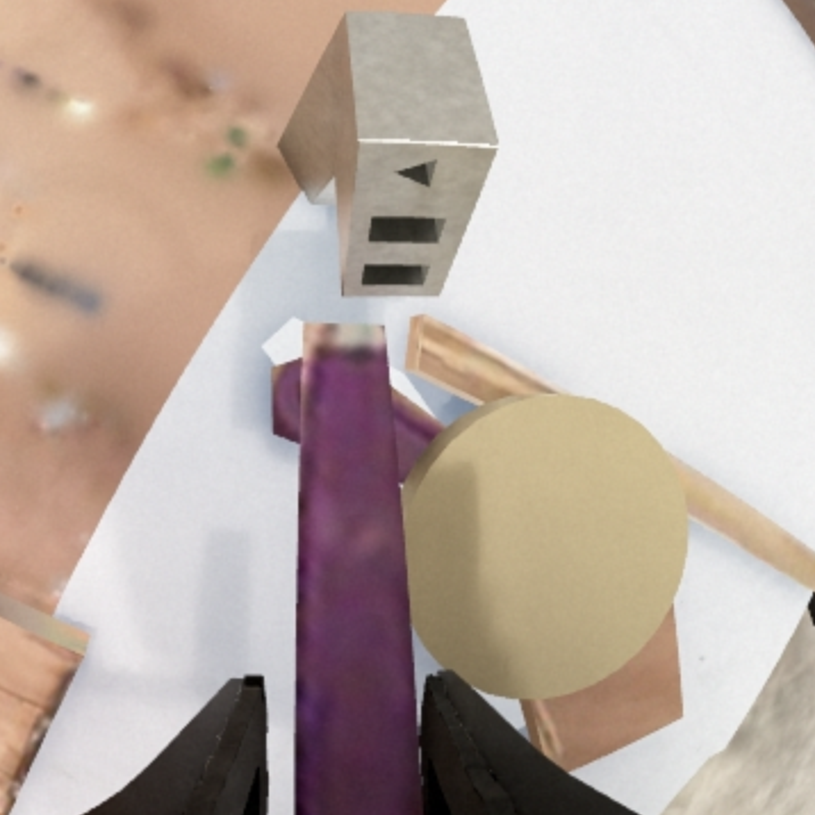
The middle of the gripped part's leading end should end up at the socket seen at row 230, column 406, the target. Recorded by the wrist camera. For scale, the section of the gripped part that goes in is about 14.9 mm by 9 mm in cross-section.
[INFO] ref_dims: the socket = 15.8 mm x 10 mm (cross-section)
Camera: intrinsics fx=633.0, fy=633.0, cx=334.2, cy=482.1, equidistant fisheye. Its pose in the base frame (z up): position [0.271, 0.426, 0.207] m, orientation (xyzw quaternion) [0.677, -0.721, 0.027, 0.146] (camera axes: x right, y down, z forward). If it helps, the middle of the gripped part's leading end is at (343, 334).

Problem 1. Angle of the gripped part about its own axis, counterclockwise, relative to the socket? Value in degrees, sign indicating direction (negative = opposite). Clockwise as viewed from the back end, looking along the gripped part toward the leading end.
3

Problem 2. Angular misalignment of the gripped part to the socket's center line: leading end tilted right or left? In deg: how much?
right, 1 degree

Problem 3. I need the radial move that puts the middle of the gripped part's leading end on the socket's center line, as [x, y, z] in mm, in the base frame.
[-4.9, -17.5, -8.3]

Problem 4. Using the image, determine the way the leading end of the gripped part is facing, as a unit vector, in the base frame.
[0.90, -0.12, -0.41]

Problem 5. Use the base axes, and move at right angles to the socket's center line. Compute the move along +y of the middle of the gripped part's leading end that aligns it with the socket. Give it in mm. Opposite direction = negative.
-18

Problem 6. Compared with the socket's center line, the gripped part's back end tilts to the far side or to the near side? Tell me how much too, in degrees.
near side, 4 degrees

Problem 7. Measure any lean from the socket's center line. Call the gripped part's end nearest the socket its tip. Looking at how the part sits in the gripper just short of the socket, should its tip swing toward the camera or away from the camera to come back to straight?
Its tip should swing 4° toward the camera.

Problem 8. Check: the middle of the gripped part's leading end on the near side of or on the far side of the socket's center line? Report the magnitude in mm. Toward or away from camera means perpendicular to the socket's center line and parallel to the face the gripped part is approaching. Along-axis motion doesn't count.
near side, 15 mm

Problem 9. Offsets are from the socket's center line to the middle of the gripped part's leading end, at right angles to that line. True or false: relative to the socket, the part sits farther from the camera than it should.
False
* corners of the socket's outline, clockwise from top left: (371, 216), (446, 218), (438, 243), (367, 242)
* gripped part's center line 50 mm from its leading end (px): (352, 626)
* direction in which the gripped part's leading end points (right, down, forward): [-0.02, -0.96, 0.26]
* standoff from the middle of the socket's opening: 31 mm
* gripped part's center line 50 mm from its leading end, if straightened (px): (358, 626)
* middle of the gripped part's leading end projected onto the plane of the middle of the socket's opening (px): (336, 194)
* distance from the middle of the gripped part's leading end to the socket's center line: 20 mm
